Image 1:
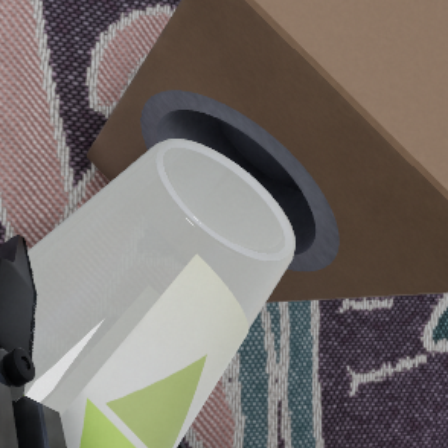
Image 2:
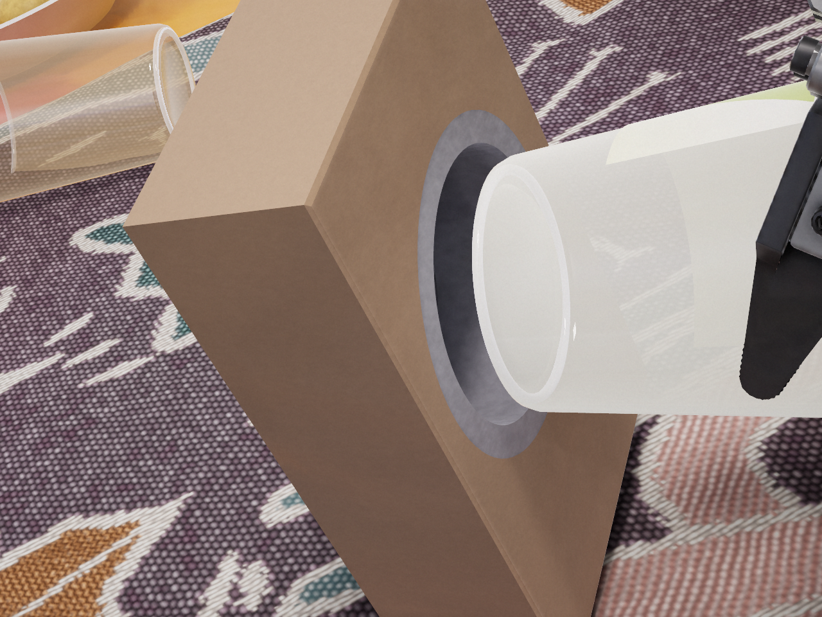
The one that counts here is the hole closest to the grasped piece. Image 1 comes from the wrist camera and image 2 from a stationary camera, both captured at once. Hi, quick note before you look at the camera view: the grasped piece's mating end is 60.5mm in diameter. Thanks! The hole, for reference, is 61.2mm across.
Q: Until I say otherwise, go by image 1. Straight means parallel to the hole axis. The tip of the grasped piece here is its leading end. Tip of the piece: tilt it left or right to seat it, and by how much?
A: Right by 3°
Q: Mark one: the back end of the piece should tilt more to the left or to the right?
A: left
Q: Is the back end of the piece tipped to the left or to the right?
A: right
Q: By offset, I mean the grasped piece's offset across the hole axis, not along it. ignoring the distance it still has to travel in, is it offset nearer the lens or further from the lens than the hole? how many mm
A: further from the lens, 3.0 mm
